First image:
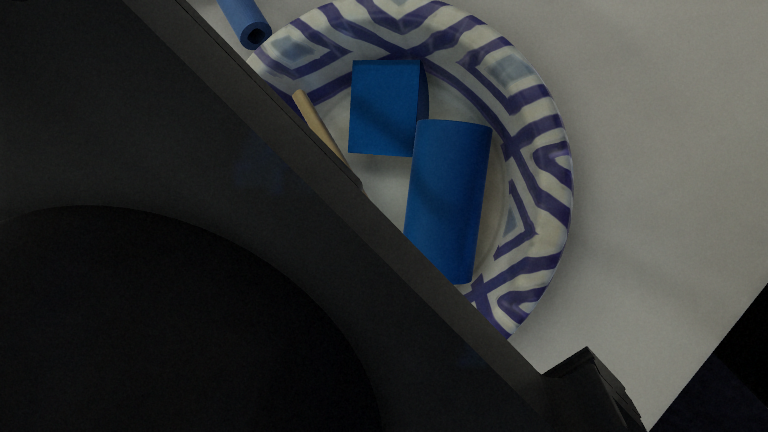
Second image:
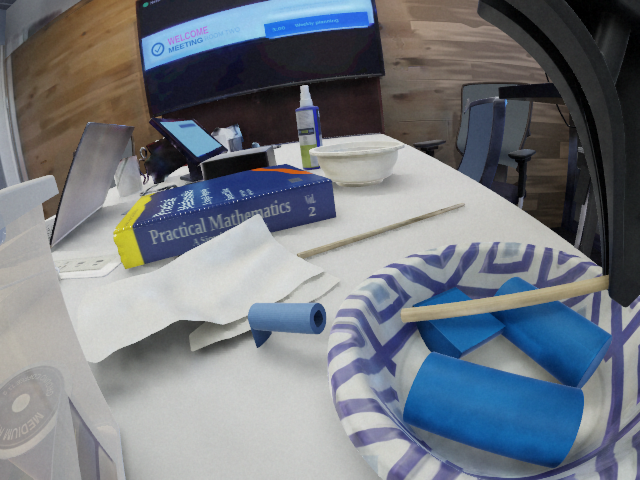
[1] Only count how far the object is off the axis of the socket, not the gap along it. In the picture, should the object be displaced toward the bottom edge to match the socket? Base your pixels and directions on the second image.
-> Yes

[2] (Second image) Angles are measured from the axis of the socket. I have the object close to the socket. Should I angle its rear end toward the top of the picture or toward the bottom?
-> Bottom

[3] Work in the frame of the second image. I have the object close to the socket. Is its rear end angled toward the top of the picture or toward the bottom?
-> Top

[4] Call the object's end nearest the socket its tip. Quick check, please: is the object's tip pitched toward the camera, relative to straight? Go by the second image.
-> No

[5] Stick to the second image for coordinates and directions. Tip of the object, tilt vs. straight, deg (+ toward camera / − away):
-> -2°

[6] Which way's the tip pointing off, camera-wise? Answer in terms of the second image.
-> Away from the camera.

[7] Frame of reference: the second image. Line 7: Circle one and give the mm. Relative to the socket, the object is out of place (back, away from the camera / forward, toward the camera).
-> Back, away from the camera, 2.2 mm
